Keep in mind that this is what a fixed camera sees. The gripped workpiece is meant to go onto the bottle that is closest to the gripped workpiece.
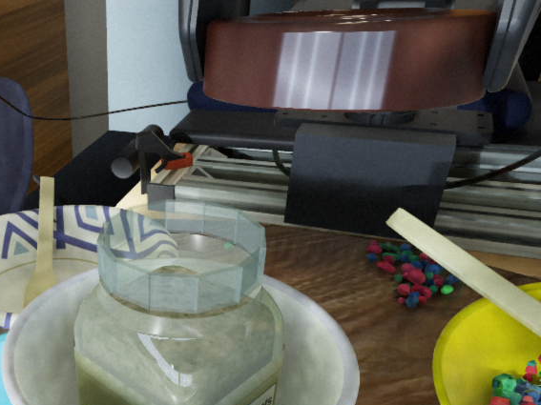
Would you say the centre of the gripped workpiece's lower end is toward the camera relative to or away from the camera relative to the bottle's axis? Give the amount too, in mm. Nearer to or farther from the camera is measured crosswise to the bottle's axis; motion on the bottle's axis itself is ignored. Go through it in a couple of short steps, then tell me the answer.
Lower end at (332, 90), bottle at (180, 233)
Gap along the axis ≈ 35.8 mm
Pushed straight on, it lands at (304, 265)
Its miss has a component of 23.5 px toward the camera
Scale that way ≈ 2.2 px/mm
Offset = 23.5 / 2.2 = 10.7 mm
Final answer: toward, 10.7 mm
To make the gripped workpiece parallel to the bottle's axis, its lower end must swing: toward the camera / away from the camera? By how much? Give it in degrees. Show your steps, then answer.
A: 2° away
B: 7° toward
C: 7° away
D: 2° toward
If it were straight, the gripped workpiece would be seen about 75° from end-on
It's seen about 82° from end-on
Its top leans 82 - 75 = 7° away from the camera, so its lower end points toward the camera
Final answer: C
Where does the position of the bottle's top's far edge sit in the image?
(189, 199)
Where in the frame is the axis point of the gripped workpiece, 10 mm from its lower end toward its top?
(341, 29)
